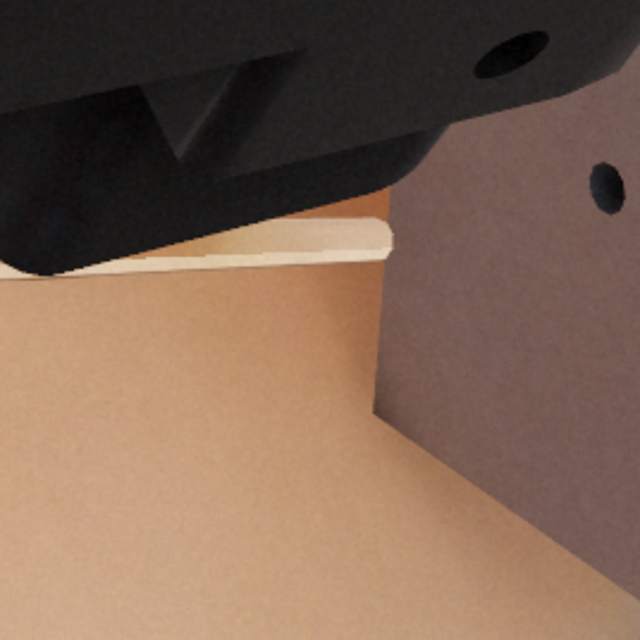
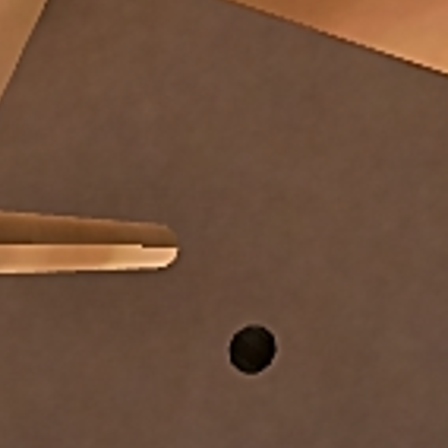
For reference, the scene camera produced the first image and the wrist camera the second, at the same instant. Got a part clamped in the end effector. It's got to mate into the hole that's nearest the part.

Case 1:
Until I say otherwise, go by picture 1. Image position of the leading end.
(375, 240)
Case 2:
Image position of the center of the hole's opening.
(607, 188)
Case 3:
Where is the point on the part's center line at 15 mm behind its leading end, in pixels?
(266, 243)
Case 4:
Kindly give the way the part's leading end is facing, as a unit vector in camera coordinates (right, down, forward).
[0.47, 0.00, 0.88]
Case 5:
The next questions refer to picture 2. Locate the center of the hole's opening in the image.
(252, 349)
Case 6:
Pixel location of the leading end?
(157, 245)
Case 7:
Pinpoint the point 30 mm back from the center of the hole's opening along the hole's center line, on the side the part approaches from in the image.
(127, 259)
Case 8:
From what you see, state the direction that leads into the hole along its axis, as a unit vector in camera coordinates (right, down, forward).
[0.36, 0.23, 0.90]
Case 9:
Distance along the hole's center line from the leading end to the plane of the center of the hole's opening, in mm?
24.9 mm
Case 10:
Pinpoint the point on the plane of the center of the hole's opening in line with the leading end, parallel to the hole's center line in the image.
(258, 321)
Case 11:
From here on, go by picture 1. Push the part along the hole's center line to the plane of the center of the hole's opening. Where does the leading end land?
(587, 184)
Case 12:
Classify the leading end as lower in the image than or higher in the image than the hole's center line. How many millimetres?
0.9 mm higher
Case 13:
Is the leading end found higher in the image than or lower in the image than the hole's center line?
Higher
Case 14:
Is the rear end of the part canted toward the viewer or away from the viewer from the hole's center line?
Toward
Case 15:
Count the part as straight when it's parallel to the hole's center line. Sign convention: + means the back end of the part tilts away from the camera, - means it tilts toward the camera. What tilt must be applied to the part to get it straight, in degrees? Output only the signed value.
+19
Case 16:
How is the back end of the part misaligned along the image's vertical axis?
Tilted up
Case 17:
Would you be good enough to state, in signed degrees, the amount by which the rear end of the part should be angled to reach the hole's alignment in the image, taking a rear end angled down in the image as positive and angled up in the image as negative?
+8°
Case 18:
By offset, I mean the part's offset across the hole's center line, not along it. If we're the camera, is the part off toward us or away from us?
away from us
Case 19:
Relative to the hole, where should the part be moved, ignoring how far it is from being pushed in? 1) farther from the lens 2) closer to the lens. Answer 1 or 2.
2
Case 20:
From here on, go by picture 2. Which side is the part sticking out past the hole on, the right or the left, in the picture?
right
